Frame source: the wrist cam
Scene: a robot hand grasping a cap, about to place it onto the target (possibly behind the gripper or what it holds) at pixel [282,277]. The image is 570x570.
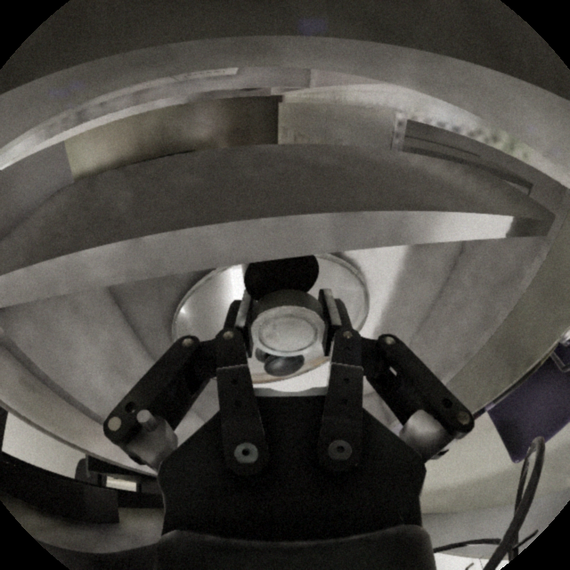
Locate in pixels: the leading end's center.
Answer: (287, 317)
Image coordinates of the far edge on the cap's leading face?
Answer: (294, 338)
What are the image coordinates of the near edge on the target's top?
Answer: (272, 246)
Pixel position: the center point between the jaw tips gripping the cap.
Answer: (287, 299)
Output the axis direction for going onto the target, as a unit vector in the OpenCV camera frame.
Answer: [-0.24, -0.65, 0.72]
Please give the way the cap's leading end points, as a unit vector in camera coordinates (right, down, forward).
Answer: [-0.02, -0.63, 0.78]
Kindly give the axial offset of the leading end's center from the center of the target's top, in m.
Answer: 0.0085
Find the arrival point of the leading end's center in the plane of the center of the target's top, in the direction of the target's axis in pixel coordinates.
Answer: (284, 306)
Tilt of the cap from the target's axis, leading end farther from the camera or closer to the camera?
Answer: farther
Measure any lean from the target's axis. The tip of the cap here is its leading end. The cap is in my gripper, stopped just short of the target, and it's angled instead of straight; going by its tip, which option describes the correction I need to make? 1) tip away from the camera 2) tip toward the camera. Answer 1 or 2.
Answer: 2
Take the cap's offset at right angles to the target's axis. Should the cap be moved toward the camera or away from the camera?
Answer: toward the camera
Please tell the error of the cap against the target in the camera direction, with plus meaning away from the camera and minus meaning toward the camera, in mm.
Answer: +21.6 mm
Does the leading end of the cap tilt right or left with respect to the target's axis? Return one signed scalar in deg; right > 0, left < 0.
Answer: 12
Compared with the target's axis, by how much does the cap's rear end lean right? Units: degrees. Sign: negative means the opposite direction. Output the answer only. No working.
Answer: -12
